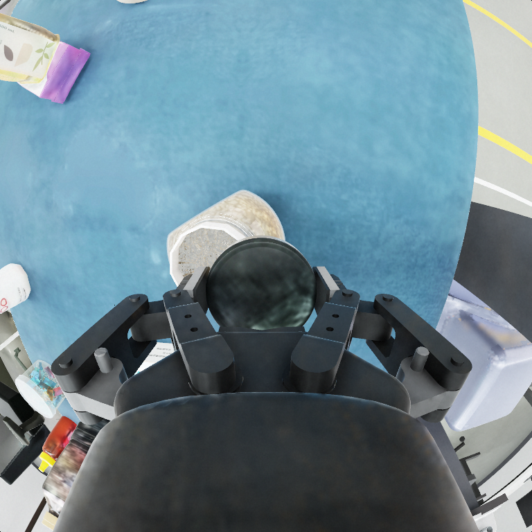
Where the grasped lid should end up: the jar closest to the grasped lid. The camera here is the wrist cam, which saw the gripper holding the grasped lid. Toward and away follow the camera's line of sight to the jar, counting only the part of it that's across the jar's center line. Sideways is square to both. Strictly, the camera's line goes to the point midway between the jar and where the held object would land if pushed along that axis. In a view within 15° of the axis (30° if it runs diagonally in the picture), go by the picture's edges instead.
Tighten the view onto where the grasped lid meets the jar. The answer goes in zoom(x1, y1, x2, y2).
zoom(130, 110, 400, 380)
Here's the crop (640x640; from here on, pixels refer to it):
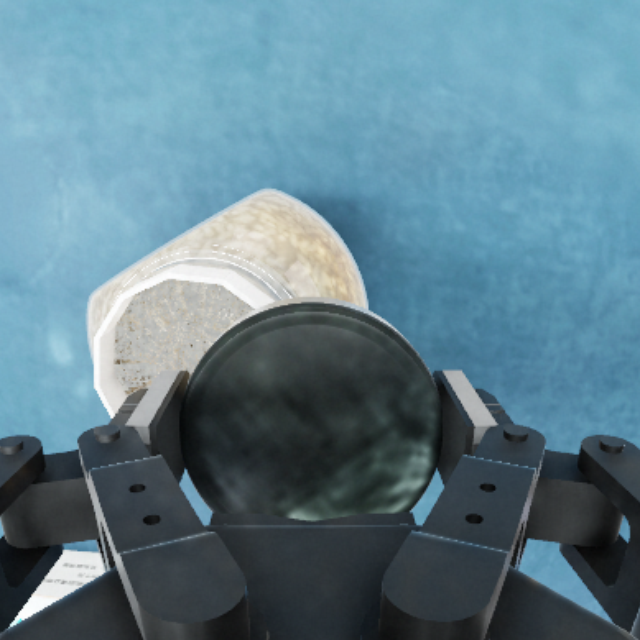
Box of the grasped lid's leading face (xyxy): [189, 297, 432, 528]
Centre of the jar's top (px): (189, 377)
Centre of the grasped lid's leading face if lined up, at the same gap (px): (183, 385)
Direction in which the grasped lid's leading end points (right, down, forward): [-0.02, -0.22, 0.98]
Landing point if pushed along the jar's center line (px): (312, 409)

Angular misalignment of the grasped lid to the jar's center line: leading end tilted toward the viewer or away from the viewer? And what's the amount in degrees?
9° away

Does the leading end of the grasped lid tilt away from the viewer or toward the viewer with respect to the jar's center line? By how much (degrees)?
9° away
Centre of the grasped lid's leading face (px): (311, 419)
